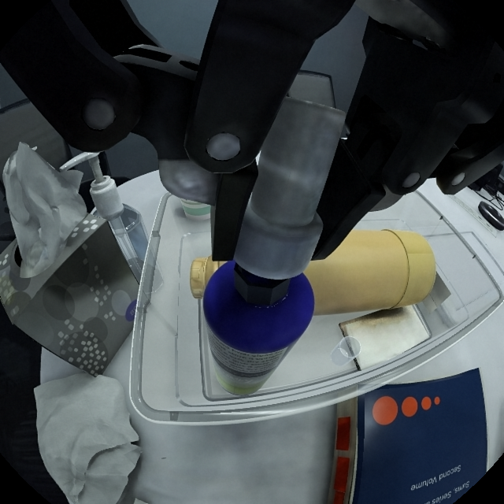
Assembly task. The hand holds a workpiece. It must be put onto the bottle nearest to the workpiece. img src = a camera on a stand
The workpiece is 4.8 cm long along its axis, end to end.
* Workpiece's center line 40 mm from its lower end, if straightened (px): (282, 129)
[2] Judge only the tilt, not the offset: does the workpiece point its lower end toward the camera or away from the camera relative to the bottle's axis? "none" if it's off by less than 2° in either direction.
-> Toward
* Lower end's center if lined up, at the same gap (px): (265, 245)
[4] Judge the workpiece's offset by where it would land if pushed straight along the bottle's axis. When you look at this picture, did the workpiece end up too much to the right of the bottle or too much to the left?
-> right
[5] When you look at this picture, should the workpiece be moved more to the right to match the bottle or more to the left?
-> left
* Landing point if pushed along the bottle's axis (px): (267, 267)
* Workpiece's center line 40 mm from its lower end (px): (298, 129)
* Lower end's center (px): (270, 249)
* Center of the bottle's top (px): (263, 264)
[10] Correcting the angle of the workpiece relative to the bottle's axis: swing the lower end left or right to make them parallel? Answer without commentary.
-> Right
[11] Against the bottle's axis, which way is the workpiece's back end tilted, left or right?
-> Right
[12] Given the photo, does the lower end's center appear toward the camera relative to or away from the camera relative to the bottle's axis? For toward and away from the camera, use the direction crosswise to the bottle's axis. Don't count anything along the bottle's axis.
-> Toward
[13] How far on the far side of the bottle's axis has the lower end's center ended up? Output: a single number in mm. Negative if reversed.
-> -1.6
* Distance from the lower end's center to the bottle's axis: 2.4 mm
